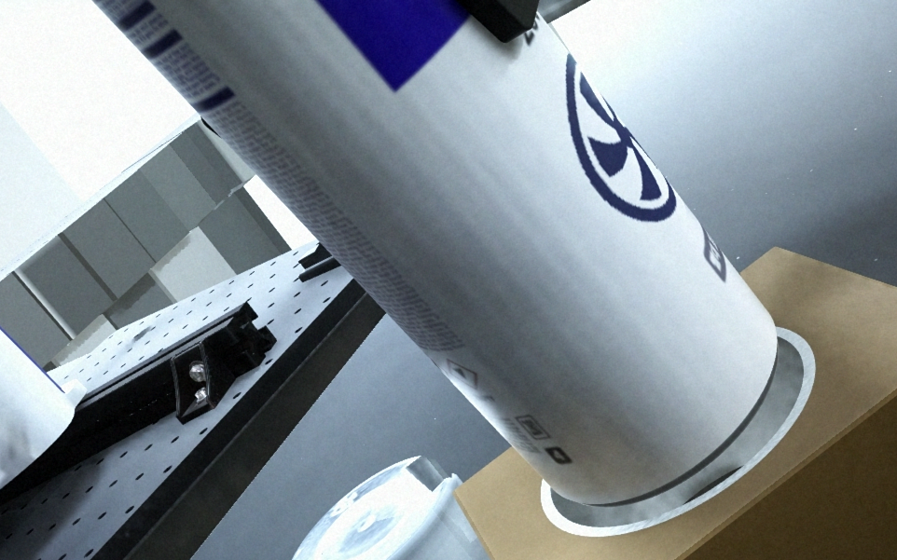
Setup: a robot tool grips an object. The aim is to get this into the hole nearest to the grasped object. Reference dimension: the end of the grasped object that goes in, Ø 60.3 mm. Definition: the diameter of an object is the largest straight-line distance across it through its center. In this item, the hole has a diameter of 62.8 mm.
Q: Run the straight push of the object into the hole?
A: No. Swing the object's top 5° to the right and 6° away from the viewer, pivoting on its lower end. Then push it straight in.

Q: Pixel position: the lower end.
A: (659,402)

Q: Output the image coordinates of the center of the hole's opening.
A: (670,424)

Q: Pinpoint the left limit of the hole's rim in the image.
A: (552,502)

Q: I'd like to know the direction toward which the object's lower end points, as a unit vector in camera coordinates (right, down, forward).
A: [0.63, 0.69, 0.37]

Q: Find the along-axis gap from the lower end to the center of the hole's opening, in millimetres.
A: 6 mm

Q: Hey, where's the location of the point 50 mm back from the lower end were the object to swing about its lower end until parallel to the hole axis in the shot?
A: (535,221)

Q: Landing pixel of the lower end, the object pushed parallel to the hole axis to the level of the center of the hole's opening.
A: (672,421)
